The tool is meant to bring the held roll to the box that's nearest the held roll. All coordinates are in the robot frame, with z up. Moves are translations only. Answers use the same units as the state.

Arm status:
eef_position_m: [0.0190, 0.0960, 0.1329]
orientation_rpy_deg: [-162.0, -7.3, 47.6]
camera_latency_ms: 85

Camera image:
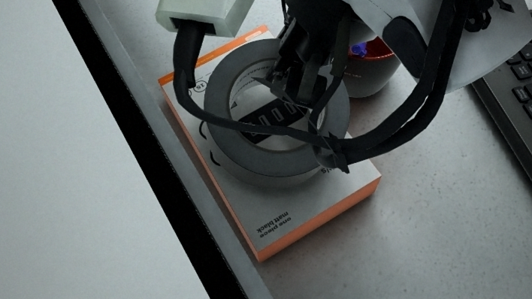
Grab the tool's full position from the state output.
[0.0190, 0.0960, 0.1329]
